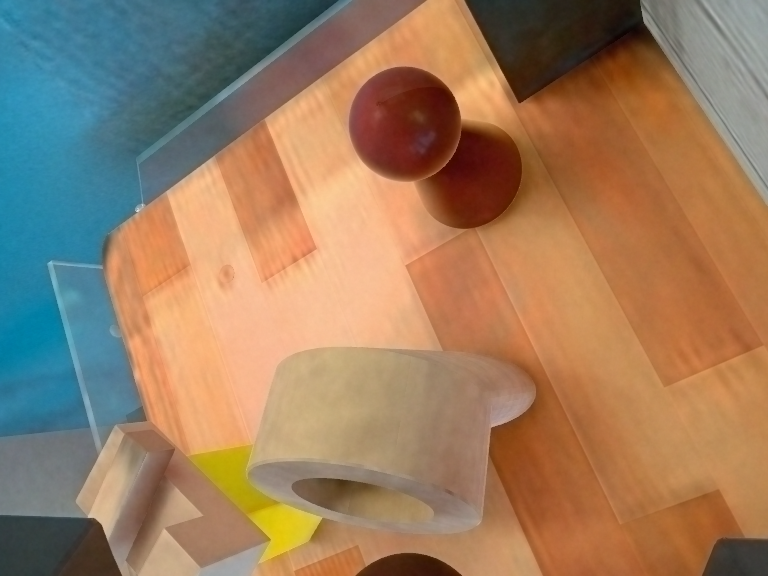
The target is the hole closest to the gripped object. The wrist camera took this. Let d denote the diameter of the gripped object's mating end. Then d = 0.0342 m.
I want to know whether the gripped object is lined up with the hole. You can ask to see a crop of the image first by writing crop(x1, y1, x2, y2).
crop(100, 166, 510, 576)
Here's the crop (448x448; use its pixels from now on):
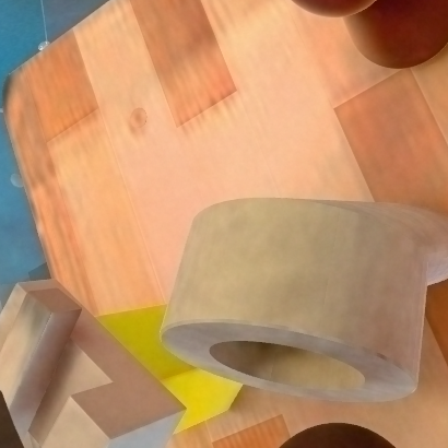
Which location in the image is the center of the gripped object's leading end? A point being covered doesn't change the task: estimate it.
[344, 424]
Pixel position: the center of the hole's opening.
[286, 367]
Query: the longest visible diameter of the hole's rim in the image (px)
158 px
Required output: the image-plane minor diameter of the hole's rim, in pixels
38 px
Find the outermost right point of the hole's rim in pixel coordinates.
[364, 381]
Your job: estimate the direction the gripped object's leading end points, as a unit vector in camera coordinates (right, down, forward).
[0.10, -0.84, 0.54]
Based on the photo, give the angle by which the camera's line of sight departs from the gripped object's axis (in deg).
79°
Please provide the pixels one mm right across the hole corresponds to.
4.3
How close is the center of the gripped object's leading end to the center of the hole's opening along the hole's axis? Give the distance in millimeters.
11 mm
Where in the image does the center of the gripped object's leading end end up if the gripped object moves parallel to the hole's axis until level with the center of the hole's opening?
[351, 373]
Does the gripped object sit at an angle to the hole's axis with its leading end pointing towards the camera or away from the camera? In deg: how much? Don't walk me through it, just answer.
away, 1°
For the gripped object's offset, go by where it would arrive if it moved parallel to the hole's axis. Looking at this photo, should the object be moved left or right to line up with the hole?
It should be moved left.
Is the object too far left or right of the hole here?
right
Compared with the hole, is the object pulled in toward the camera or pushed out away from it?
Pulled in
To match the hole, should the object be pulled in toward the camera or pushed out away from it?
Pushed out
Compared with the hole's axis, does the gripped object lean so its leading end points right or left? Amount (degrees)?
left, 5°
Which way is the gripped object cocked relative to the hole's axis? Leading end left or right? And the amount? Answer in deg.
left, 5°
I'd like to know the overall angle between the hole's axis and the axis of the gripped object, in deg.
5°
